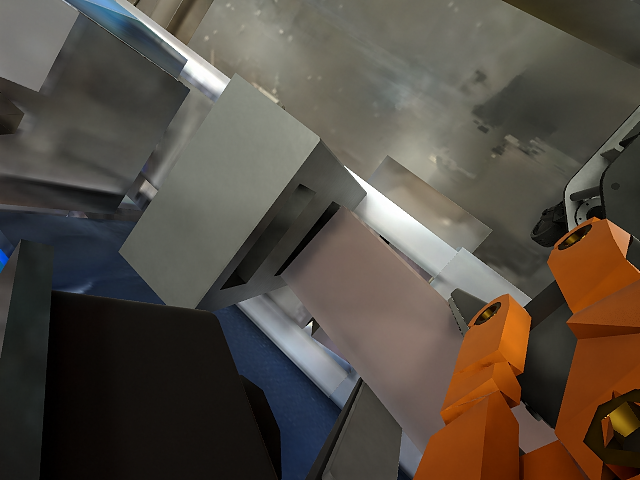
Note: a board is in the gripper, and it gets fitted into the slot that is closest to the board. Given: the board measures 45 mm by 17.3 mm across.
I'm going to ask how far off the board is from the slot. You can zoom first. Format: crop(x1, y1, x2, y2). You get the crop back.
crop(180, 130, 530, 480)
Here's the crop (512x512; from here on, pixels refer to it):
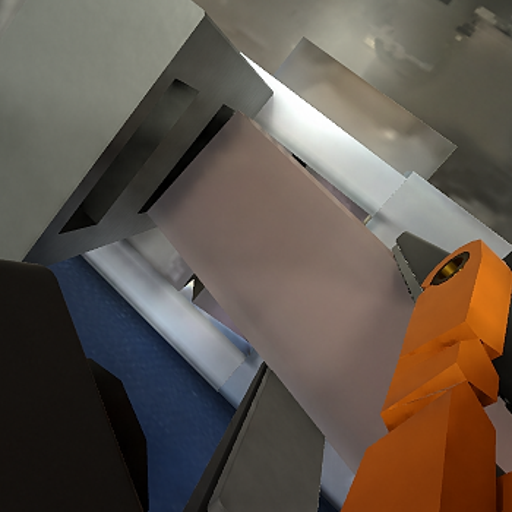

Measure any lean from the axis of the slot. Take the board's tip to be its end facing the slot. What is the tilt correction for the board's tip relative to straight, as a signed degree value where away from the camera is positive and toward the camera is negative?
-11°

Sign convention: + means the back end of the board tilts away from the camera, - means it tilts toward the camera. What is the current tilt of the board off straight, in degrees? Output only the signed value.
-11

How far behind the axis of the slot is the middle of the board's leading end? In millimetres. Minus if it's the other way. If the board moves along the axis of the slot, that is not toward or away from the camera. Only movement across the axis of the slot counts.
0.1

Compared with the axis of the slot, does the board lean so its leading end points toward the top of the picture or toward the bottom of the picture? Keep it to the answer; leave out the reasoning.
Up

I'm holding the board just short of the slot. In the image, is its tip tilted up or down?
Up

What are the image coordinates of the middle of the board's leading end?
(202, 166)

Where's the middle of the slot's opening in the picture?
(187, 161)

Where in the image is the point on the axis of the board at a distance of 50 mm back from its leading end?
(308, 282)

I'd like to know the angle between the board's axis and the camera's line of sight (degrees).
67°

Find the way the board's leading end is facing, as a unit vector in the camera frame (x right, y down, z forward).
[-0.62, -0.67, 0.40]

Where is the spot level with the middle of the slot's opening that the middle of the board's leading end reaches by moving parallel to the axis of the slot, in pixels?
(191, 156)
